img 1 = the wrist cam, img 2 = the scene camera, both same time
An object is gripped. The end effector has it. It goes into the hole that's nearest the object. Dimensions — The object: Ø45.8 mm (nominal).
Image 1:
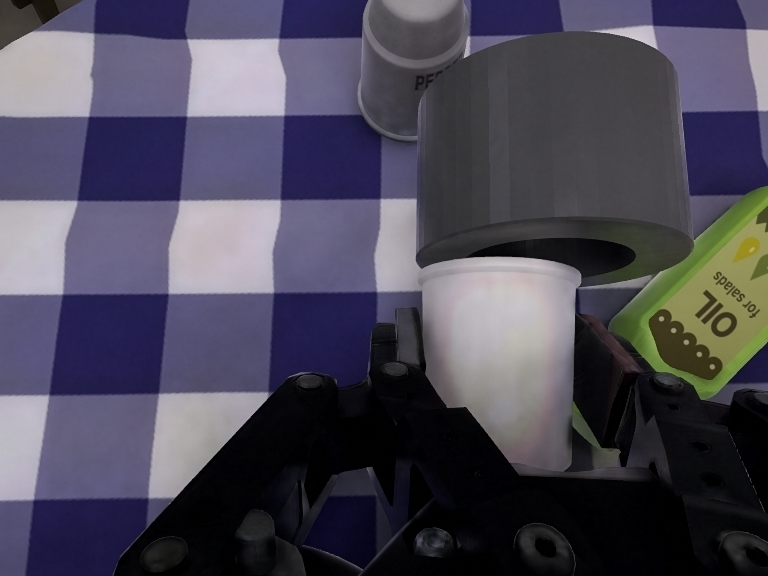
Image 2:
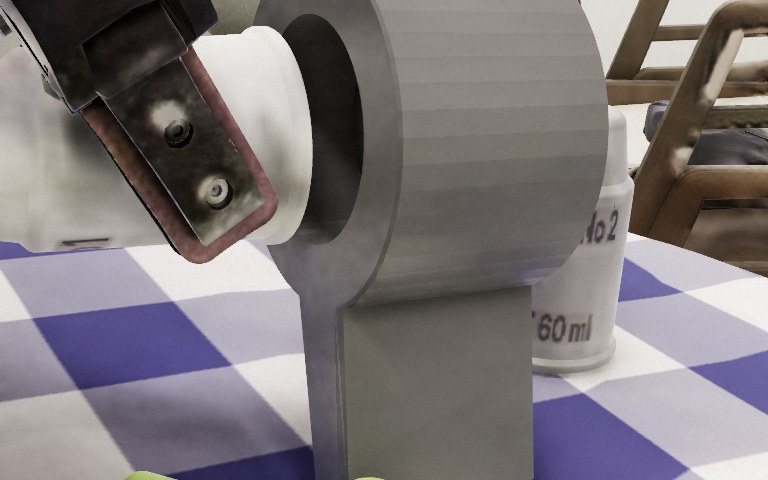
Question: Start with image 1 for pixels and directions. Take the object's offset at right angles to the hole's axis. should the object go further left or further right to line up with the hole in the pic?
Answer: further right
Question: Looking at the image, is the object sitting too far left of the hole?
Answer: Yes
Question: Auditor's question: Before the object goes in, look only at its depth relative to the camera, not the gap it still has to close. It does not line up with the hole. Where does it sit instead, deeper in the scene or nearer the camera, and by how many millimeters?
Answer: Deeper in the scene, 1.3 mm
